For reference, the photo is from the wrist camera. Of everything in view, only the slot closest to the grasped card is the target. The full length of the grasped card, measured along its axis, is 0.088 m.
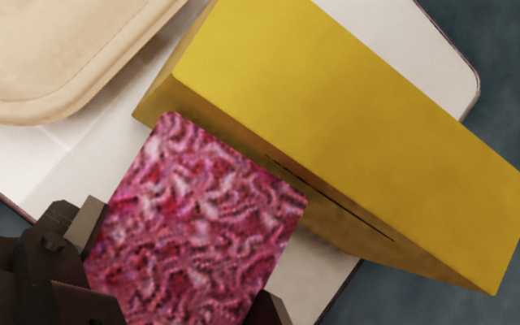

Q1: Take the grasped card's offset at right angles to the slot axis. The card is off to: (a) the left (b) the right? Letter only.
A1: a

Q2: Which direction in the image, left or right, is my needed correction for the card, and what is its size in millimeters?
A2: Right, 33.4 mm

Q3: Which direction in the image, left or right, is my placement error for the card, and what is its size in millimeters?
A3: Left, 33.4 mm

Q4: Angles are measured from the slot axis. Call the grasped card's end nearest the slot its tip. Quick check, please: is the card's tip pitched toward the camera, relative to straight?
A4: Yes

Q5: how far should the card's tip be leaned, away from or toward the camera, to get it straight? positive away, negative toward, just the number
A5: +3°

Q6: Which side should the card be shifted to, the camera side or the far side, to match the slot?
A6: The far side, 9.8 mm.
